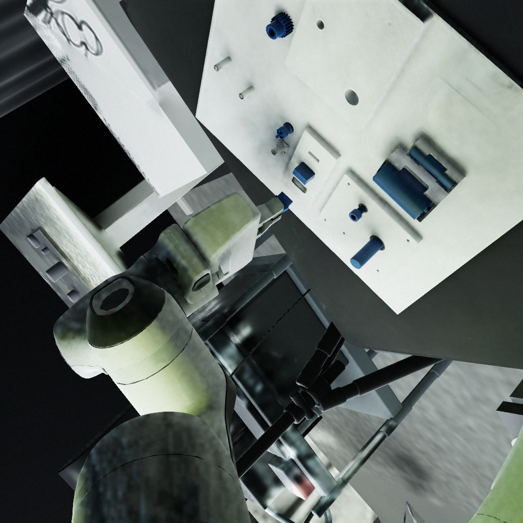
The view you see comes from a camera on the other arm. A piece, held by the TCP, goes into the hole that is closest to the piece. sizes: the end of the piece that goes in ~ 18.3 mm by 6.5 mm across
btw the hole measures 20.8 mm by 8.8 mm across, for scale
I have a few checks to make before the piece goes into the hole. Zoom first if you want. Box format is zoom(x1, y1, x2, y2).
zoom(230, 140, 330, 240)
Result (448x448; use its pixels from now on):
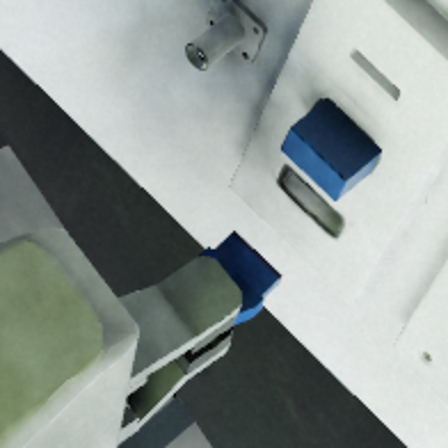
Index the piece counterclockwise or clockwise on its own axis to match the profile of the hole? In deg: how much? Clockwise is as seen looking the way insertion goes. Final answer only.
0°
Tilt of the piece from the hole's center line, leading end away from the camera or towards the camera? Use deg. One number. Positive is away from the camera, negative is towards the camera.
-11
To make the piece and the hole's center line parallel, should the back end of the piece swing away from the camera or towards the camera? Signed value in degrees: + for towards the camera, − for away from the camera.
11
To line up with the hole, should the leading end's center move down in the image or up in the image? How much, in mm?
Up, 2.0 mm
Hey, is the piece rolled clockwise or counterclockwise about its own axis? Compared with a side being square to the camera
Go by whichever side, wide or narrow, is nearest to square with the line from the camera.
Counterclockwise
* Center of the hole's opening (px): [310, 202]
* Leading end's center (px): [257, 256]
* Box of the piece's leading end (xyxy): [232, 229, 282, 283]
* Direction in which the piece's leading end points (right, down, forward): [0.70, -0.68, 0.21]
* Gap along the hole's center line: 23.0 mm
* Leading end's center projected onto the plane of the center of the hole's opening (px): [313, 209]
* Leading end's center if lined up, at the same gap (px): [254, 249]
